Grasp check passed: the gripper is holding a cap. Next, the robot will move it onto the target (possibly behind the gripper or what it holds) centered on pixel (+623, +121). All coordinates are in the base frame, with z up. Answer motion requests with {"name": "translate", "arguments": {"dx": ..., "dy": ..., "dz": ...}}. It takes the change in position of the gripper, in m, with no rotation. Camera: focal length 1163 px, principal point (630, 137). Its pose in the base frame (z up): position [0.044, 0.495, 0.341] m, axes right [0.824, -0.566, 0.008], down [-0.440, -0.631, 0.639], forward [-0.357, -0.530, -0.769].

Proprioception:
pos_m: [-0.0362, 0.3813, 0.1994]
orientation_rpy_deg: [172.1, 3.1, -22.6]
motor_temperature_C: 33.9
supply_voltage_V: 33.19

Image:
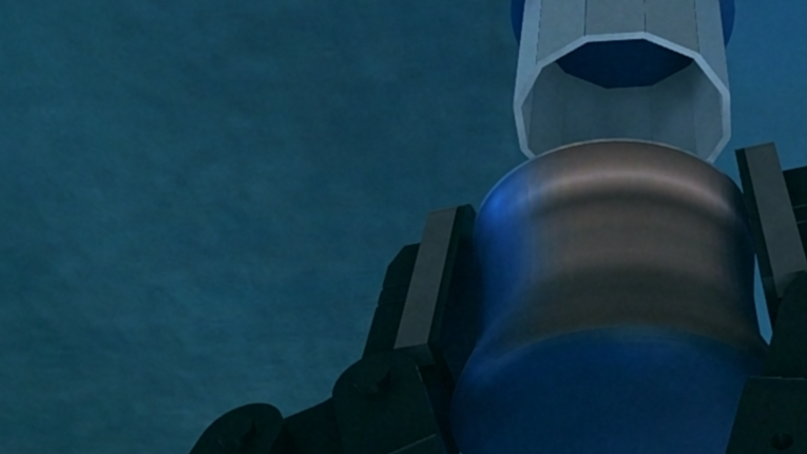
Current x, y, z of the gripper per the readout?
[-0.0362, 0.3813, 0.1994]
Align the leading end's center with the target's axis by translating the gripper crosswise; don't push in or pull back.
{"name": "translate", "arguments": {"dx": 0.0031, "dy": 0.0016, "dz": 0.0000}}
